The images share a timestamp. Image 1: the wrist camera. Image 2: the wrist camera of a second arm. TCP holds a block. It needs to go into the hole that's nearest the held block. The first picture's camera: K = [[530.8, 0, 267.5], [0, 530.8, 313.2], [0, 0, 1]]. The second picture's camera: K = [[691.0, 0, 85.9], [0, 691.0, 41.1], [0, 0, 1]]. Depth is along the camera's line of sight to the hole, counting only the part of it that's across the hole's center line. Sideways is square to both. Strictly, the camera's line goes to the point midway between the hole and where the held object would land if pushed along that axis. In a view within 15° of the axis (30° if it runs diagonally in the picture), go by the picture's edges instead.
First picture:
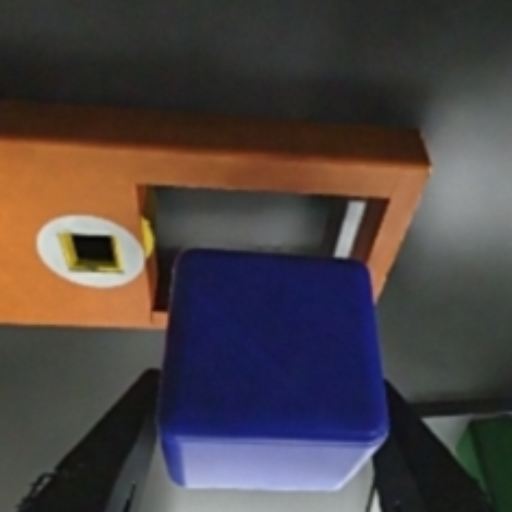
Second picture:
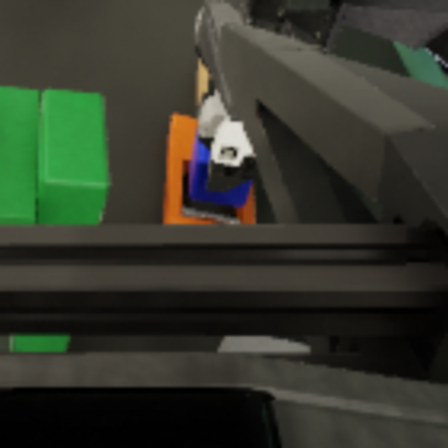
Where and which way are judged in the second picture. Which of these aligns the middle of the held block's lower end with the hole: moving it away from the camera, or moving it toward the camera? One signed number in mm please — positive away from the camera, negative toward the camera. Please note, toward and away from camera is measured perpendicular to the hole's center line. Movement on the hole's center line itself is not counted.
2.1

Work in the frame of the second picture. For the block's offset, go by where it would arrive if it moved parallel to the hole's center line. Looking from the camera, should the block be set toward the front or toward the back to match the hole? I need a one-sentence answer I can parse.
It should be set toward the back.
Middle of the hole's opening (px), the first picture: x=256, y=261
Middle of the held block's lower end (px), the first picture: x=266, y=297
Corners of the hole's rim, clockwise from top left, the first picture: x=134, y=183, x=389, y=198, x=346, y=318, x=151, y=311
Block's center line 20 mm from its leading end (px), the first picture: x=266, y=374
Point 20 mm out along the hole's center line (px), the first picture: x=257, y=327
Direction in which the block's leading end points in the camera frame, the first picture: [0.00, -0.85, 0.52]
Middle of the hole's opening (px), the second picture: x=211, y=192
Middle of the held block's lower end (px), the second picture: x=216, y=184
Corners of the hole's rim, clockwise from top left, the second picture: x=183, y=158, x=240, y=170, x=243, y=229, x=180, y=215
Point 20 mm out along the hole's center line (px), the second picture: x=219, y=174
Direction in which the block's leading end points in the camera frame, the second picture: [-0.06, 0.81, 0.58]
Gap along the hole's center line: 11.4 mm
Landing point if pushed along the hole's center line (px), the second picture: x=212, y=194
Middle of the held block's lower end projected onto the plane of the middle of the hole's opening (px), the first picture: x=265, y=261
